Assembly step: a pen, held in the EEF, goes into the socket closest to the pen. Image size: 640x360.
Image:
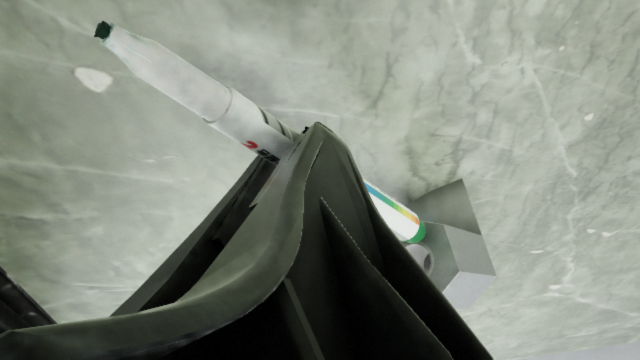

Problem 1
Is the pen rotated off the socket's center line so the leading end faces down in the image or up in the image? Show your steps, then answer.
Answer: Leading end at (415,231)
50 mm back along its center line: (338,182)
If it were straight, that would be at (341,213)
The difference has a component of 30.8 px up in the image
At about 3.43 px/mm, that's 30.8 / 3.43 = 9.0 mm
Its back end leans asin(9.0 / 50) = 10° that way, so its leading end points down in the image
=> down
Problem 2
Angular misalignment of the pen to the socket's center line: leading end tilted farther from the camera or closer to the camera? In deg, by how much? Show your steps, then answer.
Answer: Leading end at (415,231)
50 mm back along its center line: (338,182)
If it were straight, that would be at (341,213)
The difference has a component of 10.6 px farther from the camera
At about 2.86 px/mm, that's 10.6 / 2.86 = 3.7 mm
Its back end leans asin(3.7 / 50) = 4° that way, so its leading end points closer to the camera
=> 4° closer
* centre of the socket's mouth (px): (414,261)
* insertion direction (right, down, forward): [0.56, 0.18, 0.81]
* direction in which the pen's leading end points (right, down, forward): [0.58, 0.36, 0.73]
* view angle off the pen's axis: 32°
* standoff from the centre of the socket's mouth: 2.3 mm
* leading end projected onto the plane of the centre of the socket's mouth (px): (417,232)
